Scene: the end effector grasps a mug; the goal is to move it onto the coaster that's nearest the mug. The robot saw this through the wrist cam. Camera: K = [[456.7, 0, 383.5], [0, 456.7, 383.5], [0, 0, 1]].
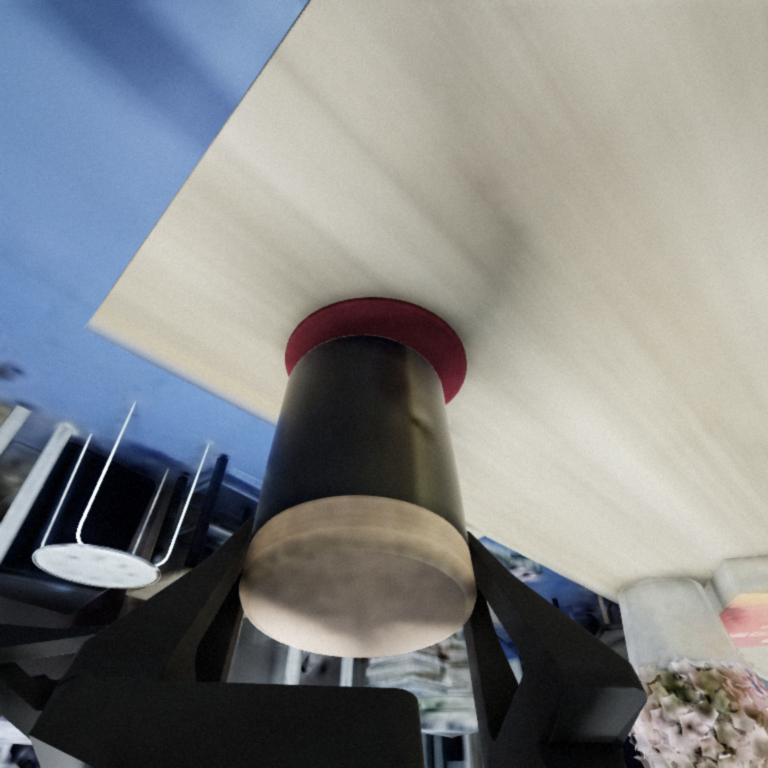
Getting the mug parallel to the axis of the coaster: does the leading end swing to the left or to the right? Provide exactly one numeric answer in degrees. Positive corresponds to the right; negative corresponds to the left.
+1

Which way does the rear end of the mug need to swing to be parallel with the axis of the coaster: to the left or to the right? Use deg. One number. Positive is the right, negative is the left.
-1

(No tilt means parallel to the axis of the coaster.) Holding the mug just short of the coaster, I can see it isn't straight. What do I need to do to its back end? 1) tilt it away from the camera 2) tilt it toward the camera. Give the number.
1

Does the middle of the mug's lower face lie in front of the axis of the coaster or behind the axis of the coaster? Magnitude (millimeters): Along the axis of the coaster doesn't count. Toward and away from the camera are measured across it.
Behind, 6 mm

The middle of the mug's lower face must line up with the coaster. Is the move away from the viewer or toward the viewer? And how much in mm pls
Toward, 6 mm
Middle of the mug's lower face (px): (365, 401)
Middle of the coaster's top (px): (376, 371)
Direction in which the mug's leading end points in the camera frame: [-0.01, -0.62, 0.79]
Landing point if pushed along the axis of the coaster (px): (366, 378)
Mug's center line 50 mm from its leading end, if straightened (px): (359, 491)
